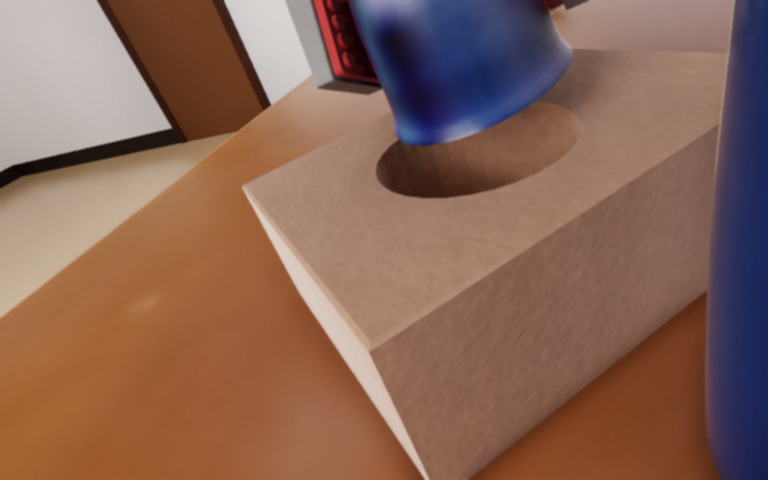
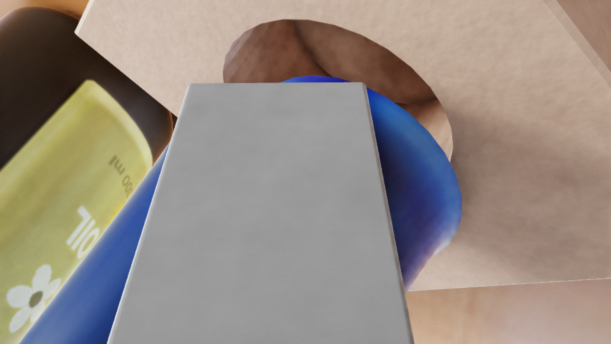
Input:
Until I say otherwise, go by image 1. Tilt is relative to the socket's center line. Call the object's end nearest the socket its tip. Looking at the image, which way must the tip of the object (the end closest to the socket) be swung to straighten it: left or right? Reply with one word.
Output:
left
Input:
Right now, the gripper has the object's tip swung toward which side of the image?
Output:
Right
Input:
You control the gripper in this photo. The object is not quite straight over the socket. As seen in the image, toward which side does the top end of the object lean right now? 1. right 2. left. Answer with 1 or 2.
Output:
2
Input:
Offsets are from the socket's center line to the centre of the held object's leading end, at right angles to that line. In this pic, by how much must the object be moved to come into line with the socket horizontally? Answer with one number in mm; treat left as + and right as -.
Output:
+3.4 mm
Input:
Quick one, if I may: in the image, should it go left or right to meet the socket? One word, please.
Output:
left
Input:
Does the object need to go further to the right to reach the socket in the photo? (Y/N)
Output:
N
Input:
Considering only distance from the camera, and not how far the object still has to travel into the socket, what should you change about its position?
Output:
Move it closer to the camera
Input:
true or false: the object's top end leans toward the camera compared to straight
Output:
true
